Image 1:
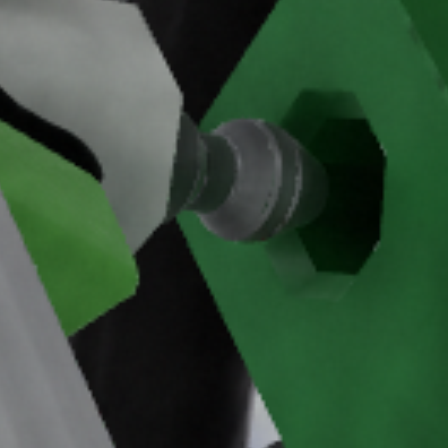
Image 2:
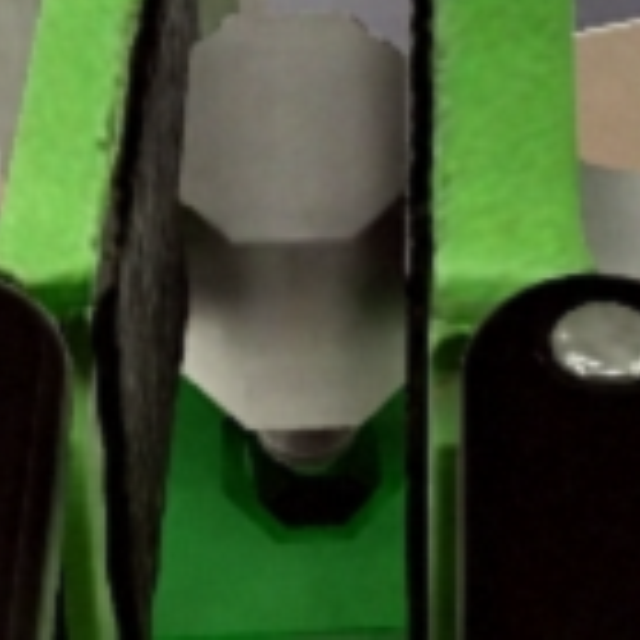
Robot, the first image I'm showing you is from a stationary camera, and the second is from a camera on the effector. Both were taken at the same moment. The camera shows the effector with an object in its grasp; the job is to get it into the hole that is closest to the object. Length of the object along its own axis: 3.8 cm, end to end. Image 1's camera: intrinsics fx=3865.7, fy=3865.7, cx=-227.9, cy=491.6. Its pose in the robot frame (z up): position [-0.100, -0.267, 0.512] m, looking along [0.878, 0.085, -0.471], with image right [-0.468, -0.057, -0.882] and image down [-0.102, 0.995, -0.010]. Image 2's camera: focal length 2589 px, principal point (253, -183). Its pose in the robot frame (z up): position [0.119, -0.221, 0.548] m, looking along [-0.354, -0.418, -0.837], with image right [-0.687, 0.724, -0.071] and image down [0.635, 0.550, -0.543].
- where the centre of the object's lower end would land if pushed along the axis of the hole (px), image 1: (319, 192)
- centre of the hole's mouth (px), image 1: (320, 194)
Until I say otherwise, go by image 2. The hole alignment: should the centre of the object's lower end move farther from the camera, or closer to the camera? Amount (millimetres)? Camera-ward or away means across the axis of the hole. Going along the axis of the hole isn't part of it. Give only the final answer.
closer, 0.1 mm
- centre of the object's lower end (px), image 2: (308, 449)
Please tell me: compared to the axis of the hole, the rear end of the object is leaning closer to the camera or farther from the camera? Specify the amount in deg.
farther, 8.7°
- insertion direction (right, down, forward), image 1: [0.88, 0.01, 0.47]
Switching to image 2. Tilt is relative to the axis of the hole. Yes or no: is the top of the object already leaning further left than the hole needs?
no
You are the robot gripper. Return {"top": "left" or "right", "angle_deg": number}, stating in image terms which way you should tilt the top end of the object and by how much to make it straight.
{"top": "left", "angle_deg": 2.8}
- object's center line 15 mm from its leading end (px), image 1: (112, 156)
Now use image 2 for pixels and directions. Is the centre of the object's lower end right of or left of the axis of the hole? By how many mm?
left, 0.1 mm
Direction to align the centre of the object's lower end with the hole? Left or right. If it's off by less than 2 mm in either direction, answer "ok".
ok
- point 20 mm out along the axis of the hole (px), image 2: (294, 343)
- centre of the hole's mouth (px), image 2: (311, 453)
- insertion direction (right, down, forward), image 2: [0.07, 0.54, 0.84]
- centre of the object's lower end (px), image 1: (308, 191)
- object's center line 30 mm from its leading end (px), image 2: (295, 199)
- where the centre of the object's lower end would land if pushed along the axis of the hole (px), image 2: (309, 453)
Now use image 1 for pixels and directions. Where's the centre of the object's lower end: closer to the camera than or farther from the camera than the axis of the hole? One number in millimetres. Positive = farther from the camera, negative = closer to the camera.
0.1
